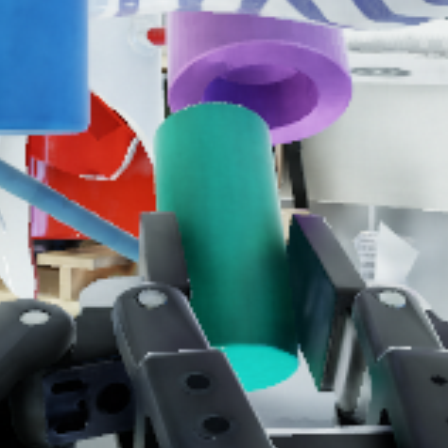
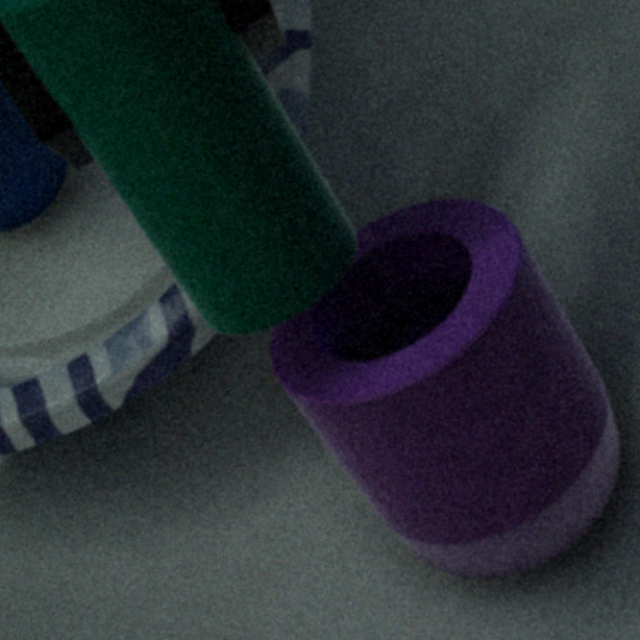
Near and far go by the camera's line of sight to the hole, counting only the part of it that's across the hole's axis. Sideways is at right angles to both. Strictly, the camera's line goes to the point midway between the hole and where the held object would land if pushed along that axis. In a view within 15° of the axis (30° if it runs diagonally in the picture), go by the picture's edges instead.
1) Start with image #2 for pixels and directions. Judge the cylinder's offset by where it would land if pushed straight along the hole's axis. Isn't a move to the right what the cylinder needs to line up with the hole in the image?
Yes
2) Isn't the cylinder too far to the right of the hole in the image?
No
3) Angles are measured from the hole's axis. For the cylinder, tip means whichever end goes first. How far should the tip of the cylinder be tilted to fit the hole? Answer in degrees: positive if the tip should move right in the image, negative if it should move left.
+2.4°
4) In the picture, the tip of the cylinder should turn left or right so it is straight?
right
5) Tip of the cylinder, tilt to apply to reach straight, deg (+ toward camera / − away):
-5.8°
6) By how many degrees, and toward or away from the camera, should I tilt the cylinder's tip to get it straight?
5.8 degrees, away from the camera.
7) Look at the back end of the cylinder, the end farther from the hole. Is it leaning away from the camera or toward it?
Away
